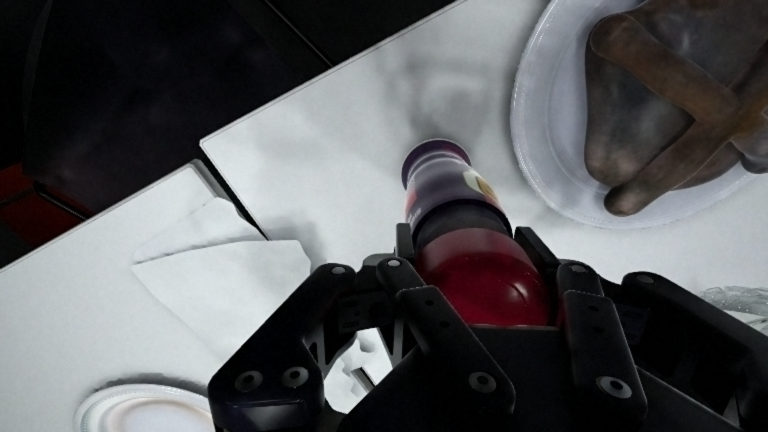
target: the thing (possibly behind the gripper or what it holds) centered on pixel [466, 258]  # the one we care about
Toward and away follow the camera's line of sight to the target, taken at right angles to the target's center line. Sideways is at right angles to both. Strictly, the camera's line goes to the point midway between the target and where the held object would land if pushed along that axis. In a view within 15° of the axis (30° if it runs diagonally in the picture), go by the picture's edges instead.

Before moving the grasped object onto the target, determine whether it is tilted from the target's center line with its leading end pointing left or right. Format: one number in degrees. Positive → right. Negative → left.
0
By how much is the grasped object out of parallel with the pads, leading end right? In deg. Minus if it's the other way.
0
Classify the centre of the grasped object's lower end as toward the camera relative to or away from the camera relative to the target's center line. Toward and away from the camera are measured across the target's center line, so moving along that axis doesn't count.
Away
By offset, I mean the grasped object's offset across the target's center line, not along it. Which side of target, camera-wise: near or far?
Far.
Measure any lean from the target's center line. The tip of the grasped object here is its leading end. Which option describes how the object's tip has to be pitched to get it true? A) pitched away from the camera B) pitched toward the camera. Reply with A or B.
B
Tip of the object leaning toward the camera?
No
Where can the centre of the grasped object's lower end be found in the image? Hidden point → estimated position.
x=469, y=284
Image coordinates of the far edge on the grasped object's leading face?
x=485, y=331
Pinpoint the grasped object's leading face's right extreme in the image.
x=531, y=265
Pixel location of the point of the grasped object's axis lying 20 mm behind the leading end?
x=479, y=314
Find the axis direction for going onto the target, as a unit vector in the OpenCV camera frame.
[0.00, -0.45, 0.89]
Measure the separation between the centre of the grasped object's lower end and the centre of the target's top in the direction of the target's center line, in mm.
13.8 mm
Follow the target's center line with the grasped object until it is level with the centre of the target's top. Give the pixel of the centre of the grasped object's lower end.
x=463, y=264
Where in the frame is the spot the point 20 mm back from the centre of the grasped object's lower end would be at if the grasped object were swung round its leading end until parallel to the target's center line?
x=480, y=318
